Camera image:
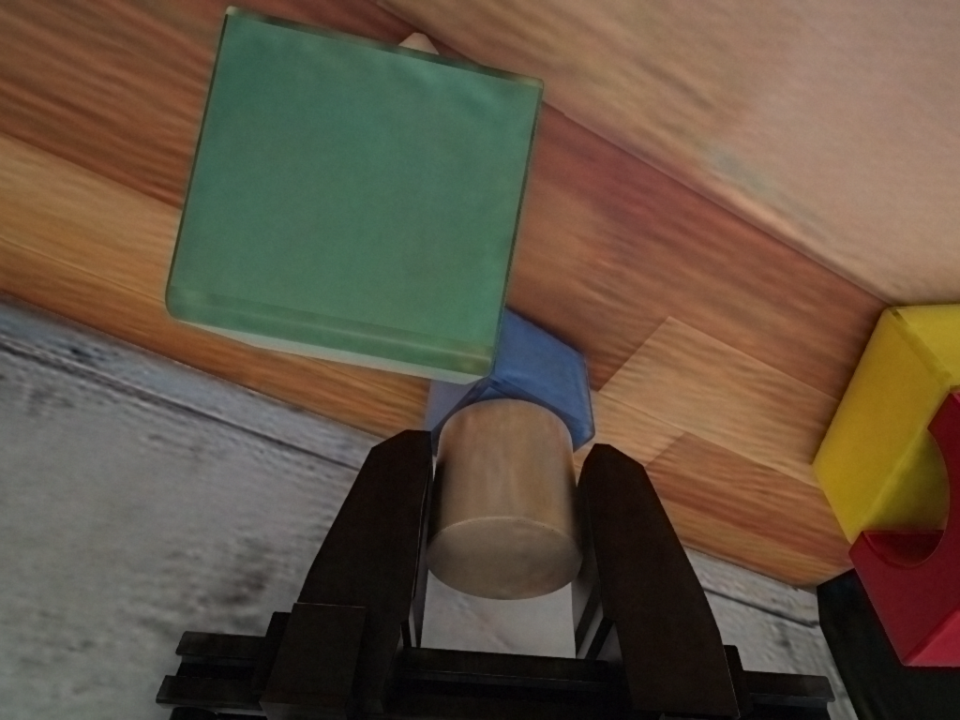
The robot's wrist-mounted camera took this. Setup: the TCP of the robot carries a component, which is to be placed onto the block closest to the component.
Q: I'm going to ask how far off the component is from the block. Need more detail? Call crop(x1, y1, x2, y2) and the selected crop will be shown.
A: crop(390, 260, 690, 560)
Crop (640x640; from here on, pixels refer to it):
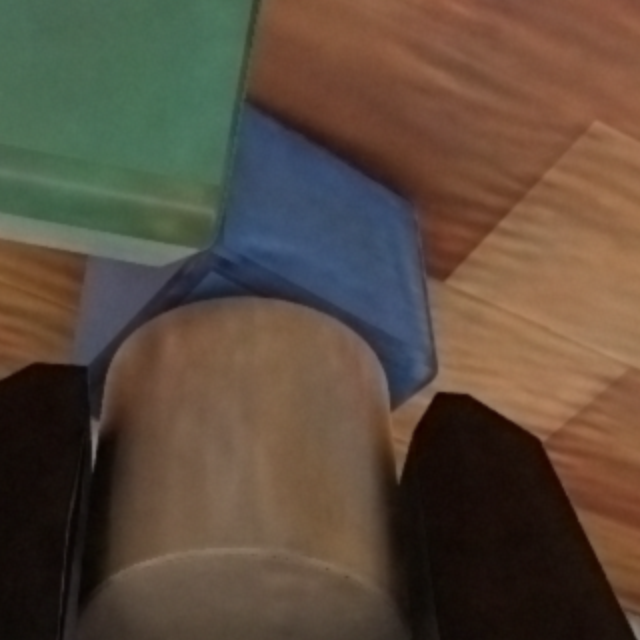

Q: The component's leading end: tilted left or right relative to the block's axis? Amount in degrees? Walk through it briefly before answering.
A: Leading end at (245, 392)
20 mm back along its center line: (242, 560)
If it were straight, that would be at (242, 559)
The difference has a component of 0.6 px right
At about 10.92 px/mm, that's 0.6 / 10.92 = 0.1 mm
Its back end leans asin(0.1 / 20) = 0° that way
=> 0°

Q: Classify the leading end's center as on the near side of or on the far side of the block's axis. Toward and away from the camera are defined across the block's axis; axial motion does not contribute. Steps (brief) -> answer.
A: Leading end at (245, 392), block at (247, 393)
Gap along the axis ≈ 1.9 mm
Pushed straight on, it lands at (246, 378)
Its miss has a component of 14.6 px to the near side
Scale that way ≈ 6.22 px/mm
Offset = 14.6 / 6.22 = 2.3 mm
=> near side

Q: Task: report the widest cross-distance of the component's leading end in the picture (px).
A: 281 px

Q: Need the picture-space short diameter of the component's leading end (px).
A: 185 px

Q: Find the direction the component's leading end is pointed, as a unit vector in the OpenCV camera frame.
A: [0.05, -0.66, 0.75]

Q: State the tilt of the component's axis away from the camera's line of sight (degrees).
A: 49°

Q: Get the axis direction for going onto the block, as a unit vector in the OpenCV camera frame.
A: [0.05, -0.65, 0.75]

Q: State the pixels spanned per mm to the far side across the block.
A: 6.1

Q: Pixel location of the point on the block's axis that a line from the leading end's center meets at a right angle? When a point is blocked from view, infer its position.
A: (246, 407)
